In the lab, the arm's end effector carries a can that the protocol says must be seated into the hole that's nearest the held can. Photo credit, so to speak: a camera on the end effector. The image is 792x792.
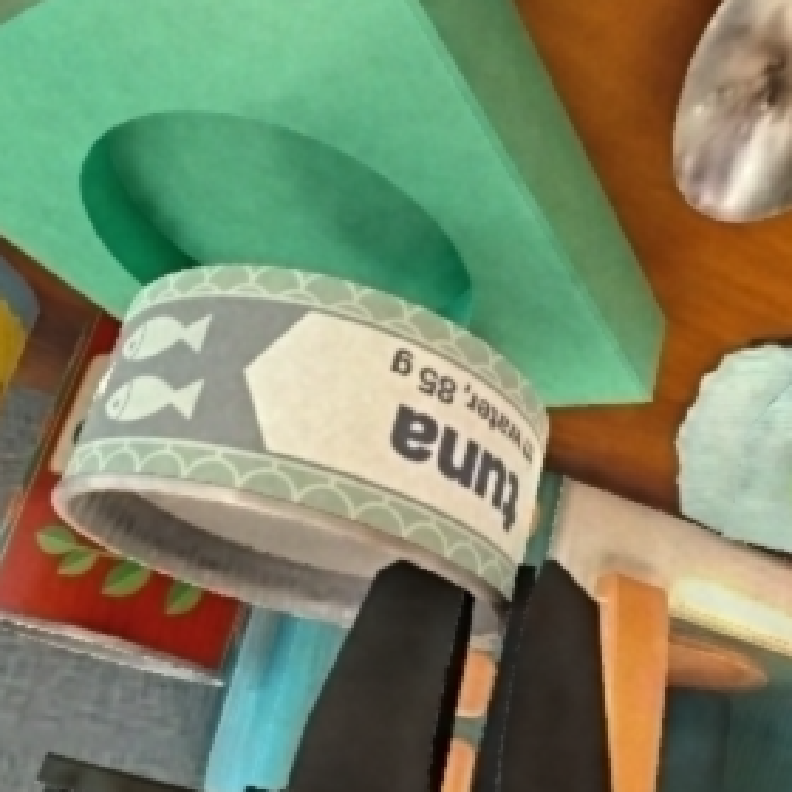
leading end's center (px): [339, 394]
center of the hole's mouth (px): [280, 268]
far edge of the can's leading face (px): [308, 458]
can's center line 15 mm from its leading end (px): [313, 483]
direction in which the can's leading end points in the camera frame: [0.23, -0.93, 0.29]
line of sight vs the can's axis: 65.9°
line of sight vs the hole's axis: 59.3°
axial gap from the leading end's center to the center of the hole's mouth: 2.27 cm
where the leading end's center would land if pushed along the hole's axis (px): [375, 272]
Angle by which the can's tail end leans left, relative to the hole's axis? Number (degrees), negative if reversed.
-0.2
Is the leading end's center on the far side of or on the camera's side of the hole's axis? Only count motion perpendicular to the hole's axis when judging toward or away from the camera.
camera's side
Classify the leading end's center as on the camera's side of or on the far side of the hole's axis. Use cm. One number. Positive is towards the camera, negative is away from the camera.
0.89
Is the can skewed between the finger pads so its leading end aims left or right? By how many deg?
0.4° right
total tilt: 0.2°
